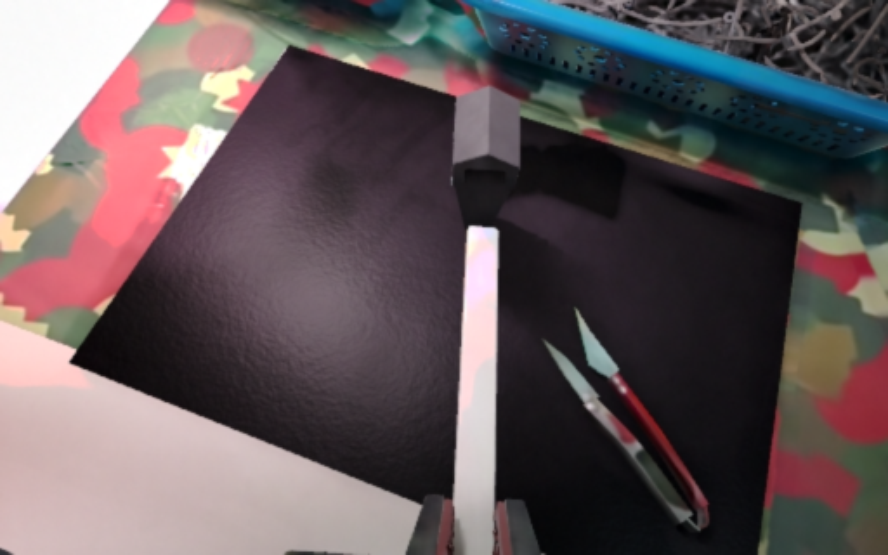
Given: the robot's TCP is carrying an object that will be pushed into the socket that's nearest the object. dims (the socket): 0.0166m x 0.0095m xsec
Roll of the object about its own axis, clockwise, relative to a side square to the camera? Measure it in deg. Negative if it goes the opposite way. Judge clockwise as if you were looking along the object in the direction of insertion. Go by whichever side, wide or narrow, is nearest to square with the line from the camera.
6

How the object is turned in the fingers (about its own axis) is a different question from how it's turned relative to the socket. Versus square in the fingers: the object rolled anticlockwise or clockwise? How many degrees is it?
clockwise, 6 degrees

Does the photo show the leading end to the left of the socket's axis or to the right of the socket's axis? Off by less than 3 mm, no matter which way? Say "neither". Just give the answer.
neither

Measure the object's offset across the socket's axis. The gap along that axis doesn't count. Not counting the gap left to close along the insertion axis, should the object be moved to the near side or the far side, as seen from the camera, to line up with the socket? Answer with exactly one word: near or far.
near

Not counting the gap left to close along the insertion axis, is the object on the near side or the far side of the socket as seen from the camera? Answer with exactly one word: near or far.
far

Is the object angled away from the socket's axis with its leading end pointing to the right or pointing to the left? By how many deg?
0 degrees

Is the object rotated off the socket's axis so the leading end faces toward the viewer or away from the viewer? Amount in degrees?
away, 9 degrees
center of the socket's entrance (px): (484, 176)
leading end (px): (482, 229)
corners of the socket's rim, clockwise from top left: (464, 168), (507, 171), (504, 185), (463, 182)
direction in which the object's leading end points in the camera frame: [0.06, -0.82, 0.57]
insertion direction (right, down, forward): [0.05, -0.90, 0.43]
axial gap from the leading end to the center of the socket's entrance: 0.0211 m
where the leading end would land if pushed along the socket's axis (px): (483, 183)
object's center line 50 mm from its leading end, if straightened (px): (479, 354)
